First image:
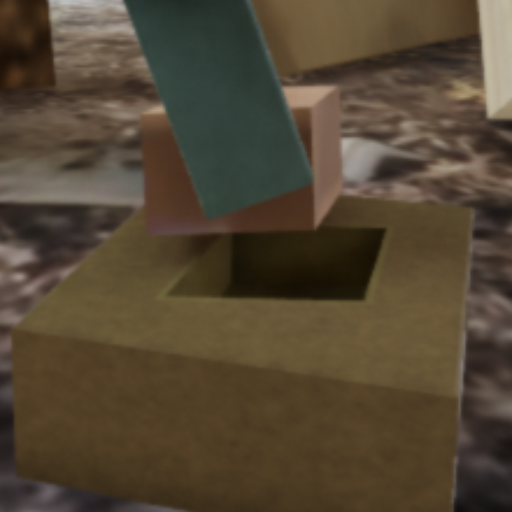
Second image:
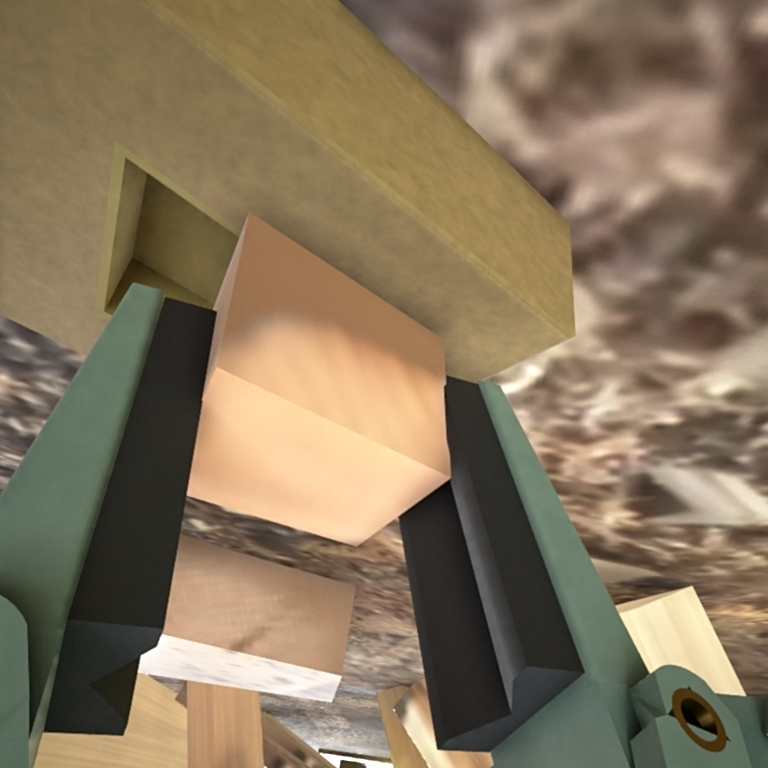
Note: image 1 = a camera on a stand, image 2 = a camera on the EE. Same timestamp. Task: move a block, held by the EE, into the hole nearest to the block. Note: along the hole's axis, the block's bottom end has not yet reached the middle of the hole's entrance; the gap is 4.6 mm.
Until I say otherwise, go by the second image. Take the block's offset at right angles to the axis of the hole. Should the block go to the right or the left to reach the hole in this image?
The left

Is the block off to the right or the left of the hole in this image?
The right

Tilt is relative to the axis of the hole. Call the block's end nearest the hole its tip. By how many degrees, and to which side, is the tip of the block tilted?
6.3° to the left

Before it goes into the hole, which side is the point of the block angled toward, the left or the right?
It's angled toward the left.

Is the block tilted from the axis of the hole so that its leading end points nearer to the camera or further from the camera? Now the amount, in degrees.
Further, 2.5°

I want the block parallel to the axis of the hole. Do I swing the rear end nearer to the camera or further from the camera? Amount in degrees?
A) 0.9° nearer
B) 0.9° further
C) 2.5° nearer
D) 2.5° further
D
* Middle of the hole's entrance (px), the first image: (285, 259)
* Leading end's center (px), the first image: (252, 210)
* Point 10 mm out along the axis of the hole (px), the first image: (286, 214)
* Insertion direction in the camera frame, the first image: [-0.01, 0.98, 0.18]
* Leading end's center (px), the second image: (317, 342)
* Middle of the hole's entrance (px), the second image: (221, 308)
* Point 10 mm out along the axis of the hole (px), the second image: (205, 352)
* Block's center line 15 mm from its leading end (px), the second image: (310, 416)
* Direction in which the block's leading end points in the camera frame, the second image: [0.01, -0.82, 0.57]
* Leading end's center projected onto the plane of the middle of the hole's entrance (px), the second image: (322, 322)
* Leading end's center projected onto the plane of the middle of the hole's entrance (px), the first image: (251, 229)

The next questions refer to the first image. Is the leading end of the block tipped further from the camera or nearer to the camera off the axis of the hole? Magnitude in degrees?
Nearer, 5.9°

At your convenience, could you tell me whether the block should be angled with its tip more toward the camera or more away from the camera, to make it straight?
Away

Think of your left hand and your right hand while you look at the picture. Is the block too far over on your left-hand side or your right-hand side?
It's too far over on the left-hand side.
